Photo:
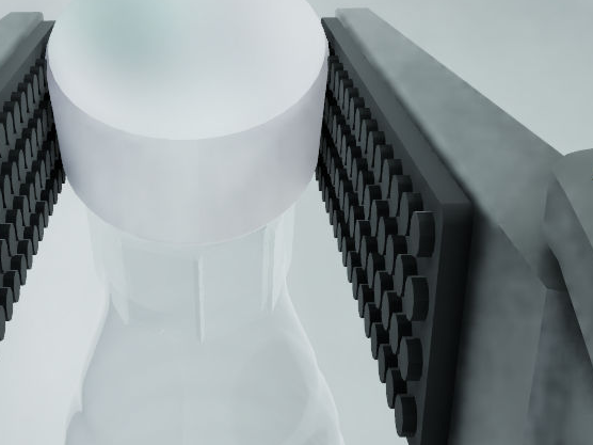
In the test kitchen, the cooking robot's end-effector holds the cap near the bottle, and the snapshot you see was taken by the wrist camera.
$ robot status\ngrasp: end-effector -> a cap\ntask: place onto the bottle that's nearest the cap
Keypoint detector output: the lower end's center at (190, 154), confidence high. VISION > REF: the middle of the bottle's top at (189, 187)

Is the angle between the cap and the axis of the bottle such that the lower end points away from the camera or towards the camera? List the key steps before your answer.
Lower end at (190, 154)
10 mm back along its center line: (188, 96)
If it were straight, that would be at (188, 90)
The difference has a component of 5.7 px towards the camera
At about 4.73 px/mm, that's 5.7 / 4.73 = 1.2 mm
Its rear end leans asin(1.2 / 10) = 7° that way, so its lower end points away from the camera
So: away

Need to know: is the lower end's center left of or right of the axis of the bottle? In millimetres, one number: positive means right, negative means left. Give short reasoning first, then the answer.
Lower end at (190, 154), bottle at (189, 187)
Gap along the axis ≈ 3.3 mm
Pushed straight on, it lands at (190, 174)
Its miss has a component of 1.3 px right
Scale that way ≈ 7.53 px/mm
Offset = 1.3 / 7.53 = 0.2 mm
So: 0.2

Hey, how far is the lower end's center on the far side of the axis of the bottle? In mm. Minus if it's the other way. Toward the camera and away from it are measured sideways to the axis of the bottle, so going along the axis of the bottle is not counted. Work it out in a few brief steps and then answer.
Lower end at (190, 154), bottle at (189, 187)
Gap along the axis ≈ 3.3 mm
Pushed straight on, it lands at (190, 174)
Its miss has a component of 13.1 px away from the camera
Scale that way ≈ 4.85 px/mm
Offset = 13.1 / 4.85 = 2.7 mm
So: 2.7

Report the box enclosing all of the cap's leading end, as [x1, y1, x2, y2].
[66, 71, 315, 251]

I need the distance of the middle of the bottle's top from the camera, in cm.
13.0 cm

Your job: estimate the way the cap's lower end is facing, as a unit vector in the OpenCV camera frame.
[0.01, 0.59, 0.81]

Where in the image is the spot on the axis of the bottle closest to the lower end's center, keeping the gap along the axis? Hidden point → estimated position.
(189, 167)

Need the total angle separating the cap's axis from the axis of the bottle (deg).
7°
